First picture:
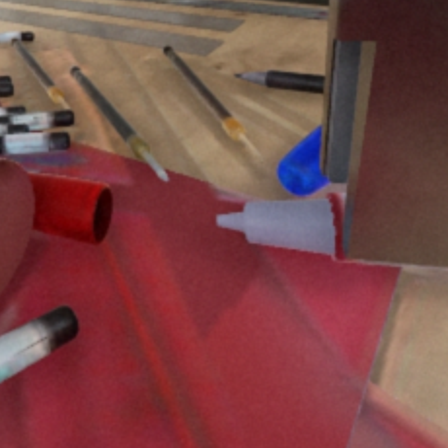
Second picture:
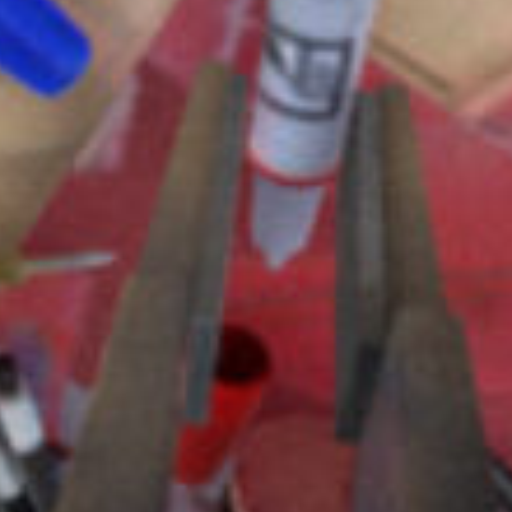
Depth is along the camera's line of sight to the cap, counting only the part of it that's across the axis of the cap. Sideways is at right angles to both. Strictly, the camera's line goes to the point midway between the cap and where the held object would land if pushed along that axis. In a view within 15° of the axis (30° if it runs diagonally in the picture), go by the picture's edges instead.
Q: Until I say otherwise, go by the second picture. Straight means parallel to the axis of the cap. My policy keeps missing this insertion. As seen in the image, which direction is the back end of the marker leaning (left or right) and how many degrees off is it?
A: Left, 8 degrees

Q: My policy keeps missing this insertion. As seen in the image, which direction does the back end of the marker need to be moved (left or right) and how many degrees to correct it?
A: Right, 8 degrees

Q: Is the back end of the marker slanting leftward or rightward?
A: It slants leftward.

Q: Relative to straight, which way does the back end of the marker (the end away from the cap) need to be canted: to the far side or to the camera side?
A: Far side

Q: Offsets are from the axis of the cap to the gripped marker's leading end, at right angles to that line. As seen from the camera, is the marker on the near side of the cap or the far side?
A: near

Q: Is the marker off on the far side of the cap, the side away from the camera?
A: No

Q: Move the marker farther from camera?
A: Yes
